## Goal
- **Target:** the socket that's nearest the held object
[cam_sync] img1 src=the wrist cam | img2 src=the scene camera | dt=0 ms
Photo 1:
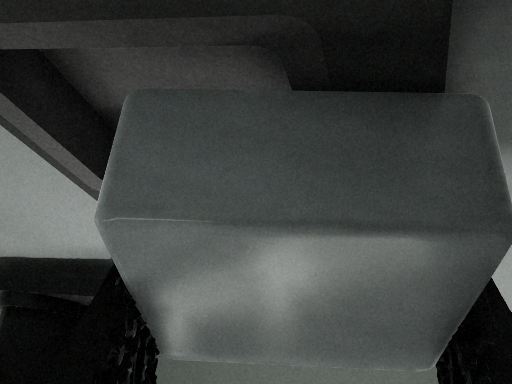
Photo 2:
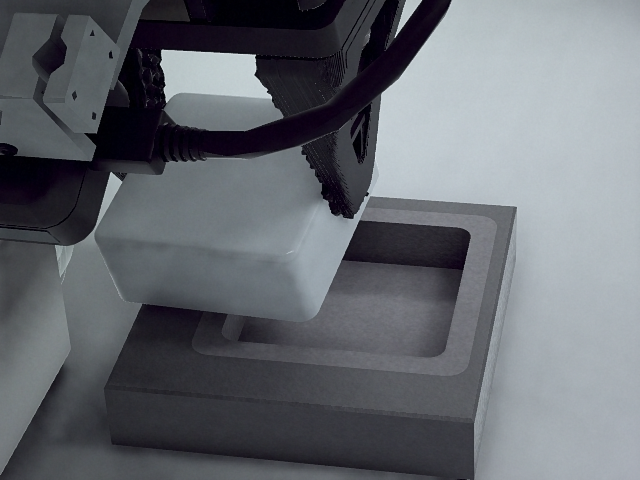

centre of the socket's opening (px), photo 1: (168, 135)
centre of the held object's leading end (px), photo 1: (299, 197)
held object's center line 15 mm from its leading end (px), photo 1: (298, 264)
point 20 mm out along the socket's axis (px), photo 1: (146, 224)
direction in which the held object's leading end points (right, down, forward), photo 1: [0.06, -0.82, 0.57]
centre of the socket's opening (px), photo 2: (350, 282)
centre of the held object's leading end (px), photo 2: (251, 232)
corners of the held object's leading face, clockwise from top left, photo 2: (195, 150), (384, 165), (313, 324), (114, 300)
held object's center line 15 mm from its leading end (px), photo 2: (237, 194)
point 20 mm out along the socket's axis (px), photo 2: (347, 221)
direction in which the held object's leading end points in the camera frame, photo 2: [0.23, 0.69, 0.69]
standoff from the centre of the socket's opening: 10 mm
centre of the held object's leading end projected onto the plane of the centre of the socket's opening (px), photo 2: (253, 261)
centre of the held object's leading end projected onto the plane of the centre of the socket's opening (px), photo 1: (306, 152)
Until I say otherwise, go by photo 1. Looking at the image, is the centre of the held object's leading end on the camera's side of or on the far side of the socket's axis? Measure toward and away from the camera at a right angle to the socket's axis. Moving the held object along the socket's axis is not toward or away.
camera's side
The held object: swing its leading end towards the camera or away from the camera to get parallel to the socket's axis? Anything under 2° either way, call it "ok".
towards
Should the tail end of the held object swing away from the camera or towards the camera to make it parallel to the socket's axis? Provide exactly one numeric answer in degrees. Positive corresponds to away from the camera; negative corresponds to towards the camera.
14
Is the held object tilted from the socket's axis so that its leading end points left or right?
left
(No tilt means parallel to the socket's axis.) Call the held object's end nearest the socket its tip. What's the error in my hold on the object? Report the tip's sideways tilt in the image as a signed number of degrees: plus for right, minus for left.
-4°
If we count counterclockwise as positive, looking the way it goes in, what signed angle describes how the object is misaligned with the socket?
-10°
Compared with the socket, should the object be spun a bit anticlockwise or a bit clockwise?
anticlockwise
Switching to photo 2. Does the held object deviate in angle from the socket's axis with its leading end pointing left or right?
right
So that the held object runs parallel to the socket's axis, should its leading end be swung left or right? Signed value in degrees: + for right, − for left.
-11
